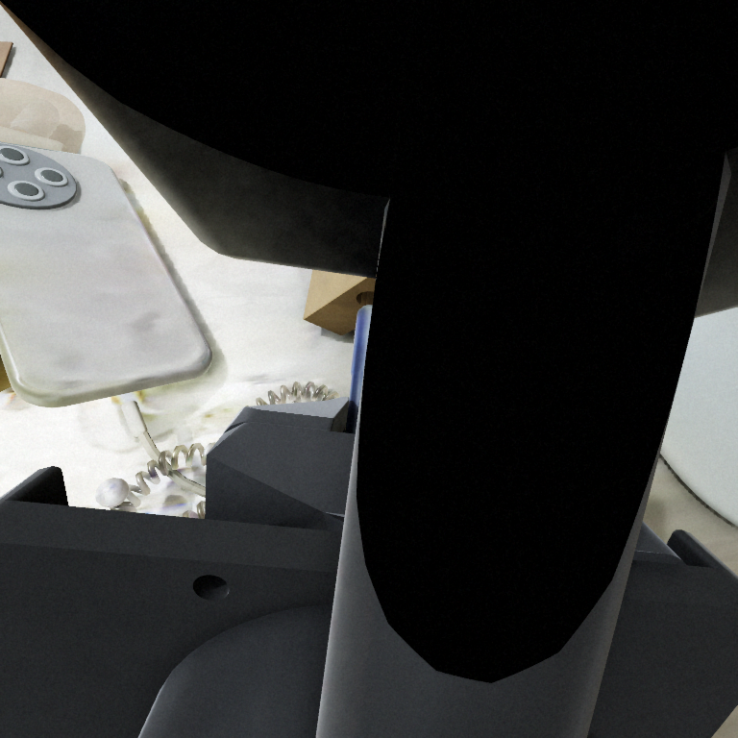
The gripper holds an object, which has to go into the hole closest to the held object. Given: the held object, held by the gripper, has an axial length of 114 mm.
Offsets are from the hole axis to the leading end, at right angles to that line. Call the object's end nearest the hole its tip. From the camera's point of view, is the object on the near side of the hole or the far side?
The far side.
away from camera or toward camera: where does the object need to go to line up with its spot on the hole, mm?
toward camera, 4.2 mm
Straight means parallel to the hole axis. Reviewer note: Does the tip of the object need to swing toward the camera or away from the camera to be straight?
The tip needs to swing 7° toward the camera.
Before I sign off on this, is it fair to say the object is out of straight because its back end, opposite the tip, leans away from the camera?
No
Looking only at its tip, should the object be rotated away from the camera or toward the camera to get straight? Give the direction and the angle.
Toward the camera, 7°
